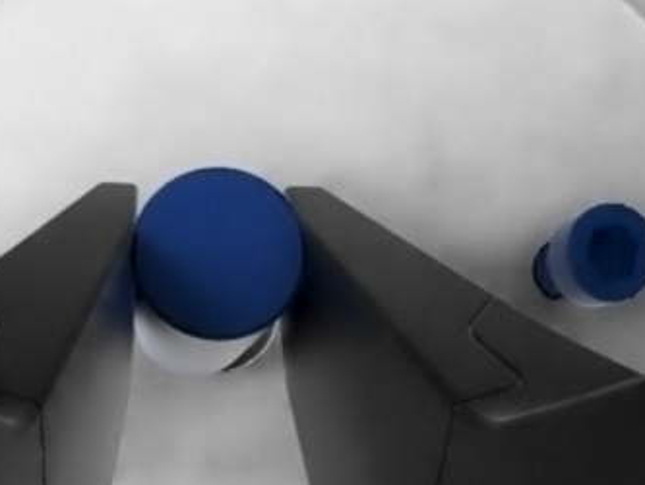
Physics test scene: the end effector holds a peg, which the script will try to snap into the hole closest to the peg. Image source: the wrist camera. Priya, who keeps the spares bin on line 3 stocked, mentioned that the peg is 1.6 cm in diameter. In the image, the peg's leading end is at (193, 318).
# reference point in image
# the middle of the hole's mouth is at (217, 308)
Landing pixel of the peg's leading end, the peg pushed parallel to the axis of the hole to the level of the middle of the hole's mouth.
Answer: (193, 318)
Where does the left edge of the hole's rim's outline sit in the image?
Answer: (154, 308)
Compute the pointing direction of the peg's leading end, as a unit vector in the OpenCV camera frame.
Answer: [-0.04, 0.39, 0.92]
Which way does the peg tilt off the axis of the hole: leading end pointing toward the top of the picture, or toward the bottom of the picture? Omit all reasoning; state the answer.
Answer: Down
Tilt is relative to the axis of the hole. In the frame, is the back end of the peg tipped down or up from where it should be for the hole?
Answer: up
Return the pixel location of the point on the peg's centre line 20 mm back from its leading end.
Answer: (201, 297)
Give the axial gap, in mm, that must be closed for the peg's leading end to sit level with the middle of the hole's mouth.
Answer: Can't tell exactly from nearly end-on: about 0 to 9 mm. A side view would settle it.
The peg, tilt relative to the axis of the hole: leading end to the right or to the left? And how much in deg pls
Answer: 2 degrees left
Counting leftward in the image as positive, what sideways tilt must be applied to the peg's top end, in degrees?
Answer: 2°
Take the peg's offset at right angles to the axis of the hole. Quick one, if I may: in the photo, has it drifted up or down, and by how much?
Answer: Down, 1.4 mm
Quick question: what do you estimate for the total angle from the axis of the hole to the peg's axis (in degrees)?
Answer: 5
